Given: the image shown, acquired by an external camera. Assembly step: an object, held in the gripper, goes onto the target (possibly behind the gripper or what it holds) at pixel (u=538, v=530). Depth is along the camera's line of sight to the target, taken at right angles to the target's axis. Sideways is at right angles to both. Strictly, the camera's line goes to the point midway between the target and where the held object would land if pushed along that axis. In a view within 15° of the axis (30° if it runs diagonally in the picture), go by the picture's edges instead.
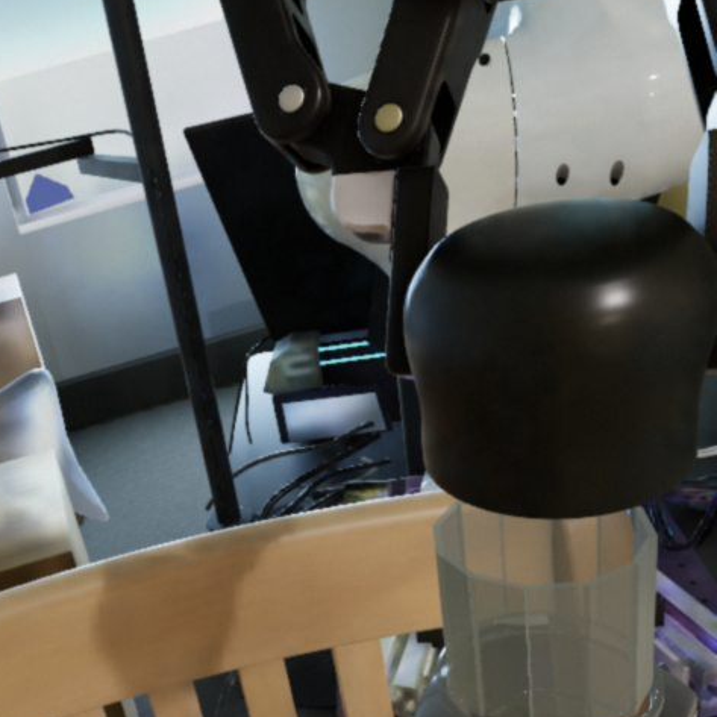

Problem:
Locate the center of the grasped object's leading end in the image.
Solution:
[551, 447]
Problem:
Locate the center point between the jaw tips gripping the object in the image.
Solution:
[550, 383]
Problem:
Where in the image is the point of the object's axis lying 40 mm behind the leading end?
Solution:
[550, 242]
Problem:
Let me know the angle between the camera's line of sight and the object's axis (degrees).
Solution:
58°
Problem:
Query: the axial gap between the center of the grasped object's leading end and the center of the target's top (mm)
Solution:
18.2 mm
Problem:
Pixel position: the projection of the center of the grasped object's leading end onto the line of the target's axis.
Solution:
[535, 449]
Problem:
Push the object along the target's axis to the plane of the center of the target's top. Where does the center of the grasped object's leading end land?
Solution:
[554, 528]
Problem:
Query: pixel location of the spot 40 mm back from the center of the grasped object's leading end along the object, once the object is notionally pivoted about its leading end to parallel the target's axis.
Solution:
[546, 237]
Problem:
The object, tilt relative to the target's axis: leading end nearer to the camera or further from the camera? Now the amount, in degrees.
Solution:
Further, 4°
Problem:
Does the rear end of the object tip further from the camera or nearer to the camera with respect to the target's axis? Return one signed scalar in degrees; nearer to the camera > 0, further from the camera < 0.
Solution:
4
